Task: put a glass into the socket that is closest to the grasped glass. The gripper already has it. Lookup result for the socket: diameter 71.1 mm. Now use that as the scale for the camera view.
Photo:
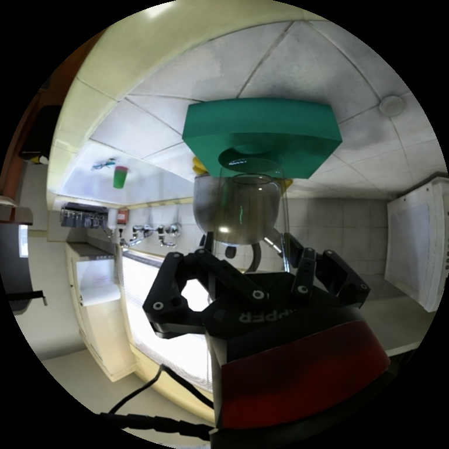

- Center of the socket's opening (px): (251, 161)
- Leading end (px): (251, 168)
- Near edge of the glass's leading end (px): (251, 156)
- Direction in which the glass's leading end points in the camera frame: [0.02, -1.00, -0.03]
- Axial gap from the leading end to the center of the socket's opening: 11 mm
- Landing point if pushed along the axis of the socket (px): (251, 158)
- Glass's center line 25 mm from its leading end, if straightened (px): (251, 191)

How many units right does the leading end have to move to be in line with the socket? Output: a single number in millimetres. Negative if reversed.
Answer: -1

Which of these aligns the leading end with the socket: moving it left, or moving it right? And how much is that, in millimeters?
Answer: 1 mm left

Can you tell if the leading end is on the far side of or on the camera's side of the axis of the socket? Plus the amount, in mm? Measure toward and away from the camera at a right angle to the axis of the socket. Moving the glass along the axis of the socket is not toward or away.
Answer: Hard to tell from this view: somewhere between 17 mm to the camera's side and 6 mm to the camera's side. A closer look or another angle would help.

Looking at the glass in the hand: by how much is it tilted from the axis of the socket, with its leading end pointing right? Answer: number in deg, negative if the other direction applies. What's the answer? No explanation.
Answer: -1

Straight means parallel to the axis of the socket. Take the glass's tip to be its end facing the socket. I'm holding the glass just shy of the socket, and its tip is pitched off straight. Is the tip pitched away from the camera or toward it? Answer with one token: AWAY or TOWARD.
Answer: TOWARD
